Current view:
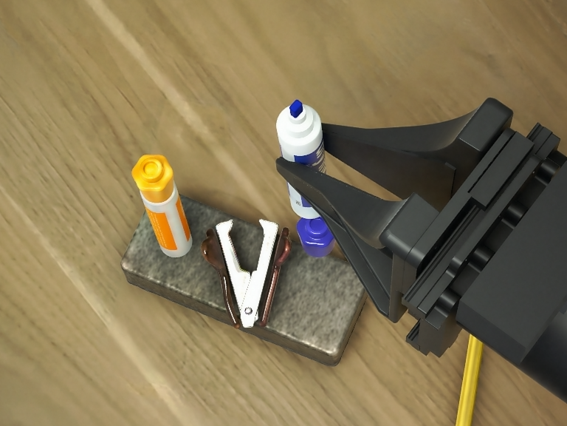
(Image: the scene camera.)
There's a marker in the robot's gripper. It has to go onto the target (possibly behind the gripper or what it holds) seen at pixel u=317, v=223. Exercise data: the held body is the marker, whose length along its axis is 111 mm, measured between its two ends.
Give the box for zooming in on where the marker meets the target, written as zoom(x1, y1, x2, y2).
zoom(260, 170, 360, 270)
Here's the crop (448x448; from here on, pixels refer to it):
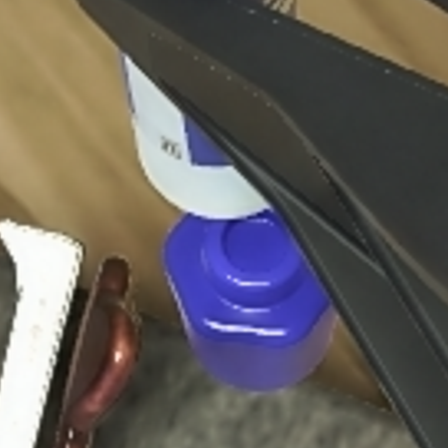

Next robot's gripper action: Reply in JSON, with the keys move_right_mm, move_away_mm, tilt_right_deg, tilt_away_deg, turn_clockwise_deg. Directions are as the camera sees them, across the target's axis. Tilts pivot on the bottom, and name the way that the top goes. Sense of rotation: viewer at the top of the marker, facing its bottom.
{"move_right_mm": 2.2, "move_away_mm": -0.9, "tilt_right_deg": 1, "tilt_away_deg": -1, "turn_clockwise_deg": 0}

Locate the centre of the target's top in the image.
[255, 239]

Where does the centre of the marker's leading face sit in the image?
[225, 135]

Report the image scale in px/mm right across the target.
9.7

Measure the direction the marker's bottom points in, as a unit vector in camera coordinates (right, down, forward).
[0.07, 0.32, 0.95]

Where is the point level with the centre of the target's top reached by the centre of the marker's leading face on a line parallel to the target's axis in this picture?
[233, 232]
